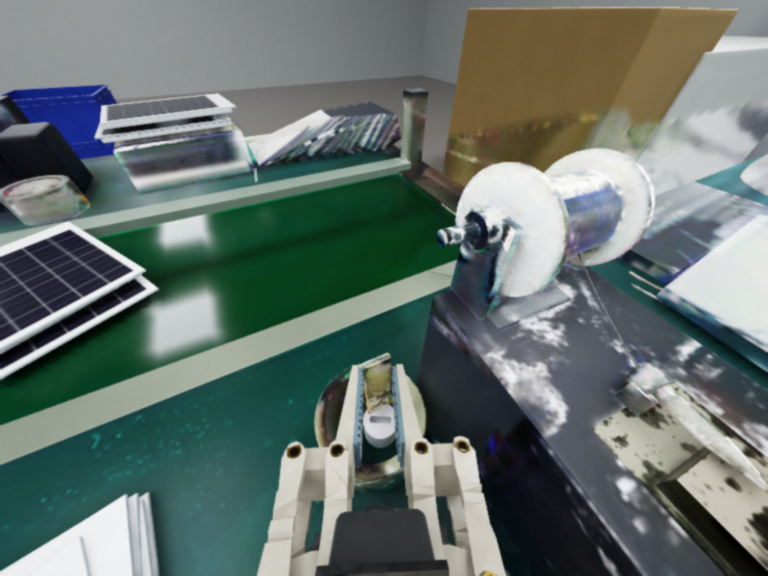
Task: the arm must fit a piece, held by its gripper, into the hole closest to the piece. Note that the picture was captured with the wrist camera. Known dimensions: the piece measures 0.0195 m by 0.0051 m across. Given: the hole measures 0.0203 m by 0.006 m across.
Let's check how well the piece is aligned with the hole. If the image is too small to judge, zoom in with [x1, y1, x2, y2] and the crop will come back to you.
[330, 350, 430, 450]
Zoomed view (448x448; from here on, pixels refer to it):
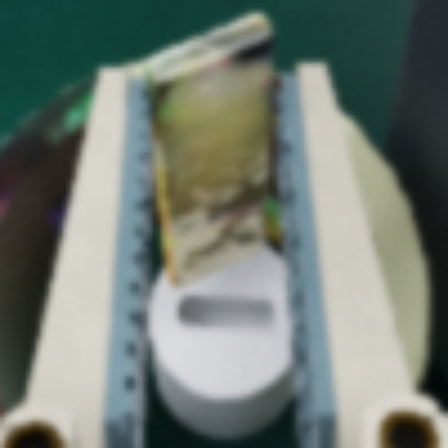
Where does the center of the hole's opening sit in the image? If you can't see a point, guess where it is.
[227, 312]
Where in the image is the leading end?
[216, 260]
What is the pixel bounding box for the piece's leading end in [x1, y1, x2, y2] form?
[167, 230, 263, 291]
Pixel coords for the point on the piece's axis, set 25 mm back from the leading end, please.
[214, 206]
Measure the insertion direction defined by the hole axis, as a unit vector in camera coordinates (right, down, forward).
[-0.01, 0.70, 0.71]
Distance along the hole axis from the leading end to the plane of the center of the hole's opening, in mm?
Unclear from this far: roughly 22 to 51 mm. A closer look would help.
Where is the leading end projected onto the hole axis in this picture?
[226, 257]
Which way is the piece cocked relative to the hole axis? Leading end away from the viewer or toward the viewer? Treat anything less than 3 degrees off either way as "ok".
ok
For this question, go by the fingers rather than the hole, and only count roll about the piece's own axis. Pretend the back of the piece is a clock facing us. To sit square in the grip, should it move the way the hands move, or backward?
It should move the way the hands move, 23°.
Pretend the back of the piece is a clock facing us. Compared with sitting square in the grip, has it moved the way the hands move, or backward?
It has moved backward, 23°.
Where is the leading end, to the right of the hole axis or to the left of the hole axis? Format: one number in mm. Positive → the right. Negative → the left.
-2.0
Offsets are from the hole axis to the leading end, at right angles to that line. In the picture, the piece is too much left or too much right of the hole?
Too much left
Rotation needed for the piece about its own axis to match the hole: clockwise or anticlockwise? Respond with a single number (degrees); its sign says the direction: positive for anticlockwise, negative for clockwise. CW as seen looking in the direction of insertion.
-27
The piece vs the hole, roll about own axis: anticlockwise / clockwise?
anticlockwise
